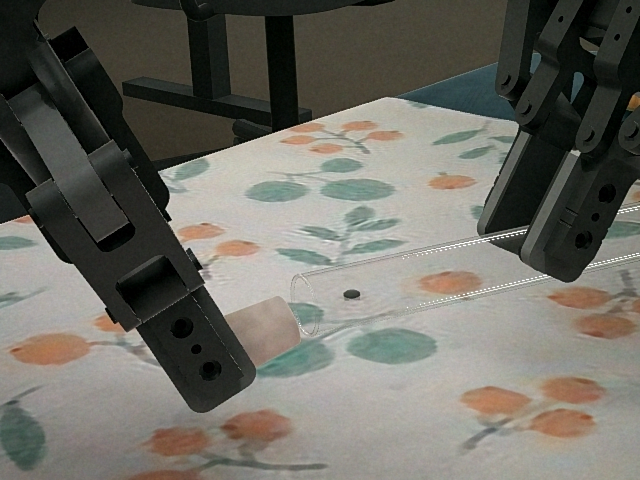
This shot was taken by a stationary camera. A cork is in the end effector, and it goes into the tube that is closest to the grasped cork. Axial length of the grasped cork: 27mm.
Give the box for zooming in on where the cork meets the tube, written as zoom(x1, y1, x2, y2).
zoom(200, 250, 360, 410)
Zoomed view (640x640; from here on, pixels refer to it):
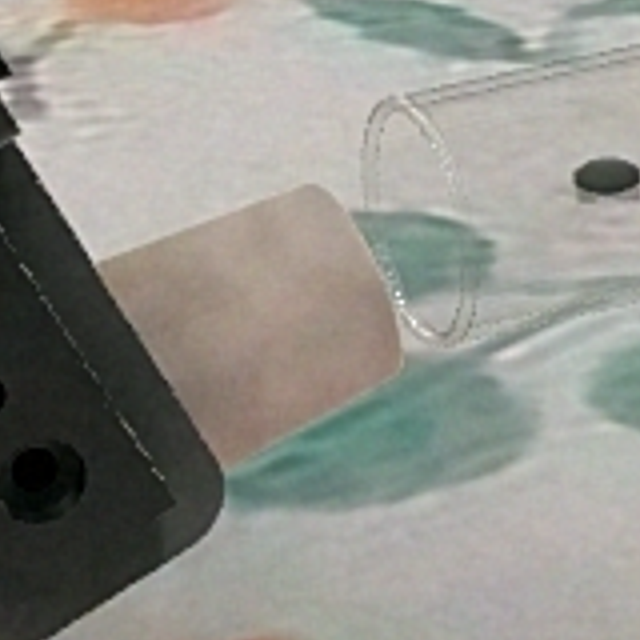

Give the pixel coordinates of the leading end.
[356, 277]

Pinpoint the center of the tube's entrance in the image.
[411, 223]

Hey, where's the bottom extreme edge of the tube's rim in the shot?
[436, 335]

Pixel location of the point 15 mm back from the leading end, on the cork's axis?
[178, 360]

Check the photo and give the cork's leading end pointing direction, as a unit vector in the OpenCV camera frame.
[0.88, -0.39, 0.28]

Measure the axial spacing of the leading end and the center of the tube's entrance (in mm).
7 mm

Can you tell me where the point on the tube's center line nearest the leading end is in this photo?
[323, 243]

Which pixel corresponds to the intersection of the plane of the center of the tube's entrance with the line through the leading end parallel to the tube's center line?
[445, 257]

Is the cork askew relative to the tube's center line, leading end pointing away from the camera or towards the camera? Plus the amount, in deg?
Towards, 6 deg

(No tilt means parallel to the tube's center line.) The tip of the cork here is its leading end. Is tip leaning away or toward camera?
toward

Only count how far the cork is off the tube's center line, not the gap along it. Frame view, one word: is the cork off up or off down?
down

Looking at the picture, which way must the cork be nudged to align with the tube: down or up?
Up

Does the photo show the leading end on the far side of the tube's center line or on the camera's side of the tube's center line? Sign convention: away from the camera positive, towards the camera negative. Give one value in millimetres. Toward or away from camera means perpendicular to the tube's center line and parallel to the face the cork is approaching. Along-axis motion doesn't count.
-5

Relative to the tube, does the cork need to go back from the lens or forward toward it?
Back from the lens, 5 mm.

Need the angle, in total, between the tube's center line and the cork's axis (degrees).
13 deg
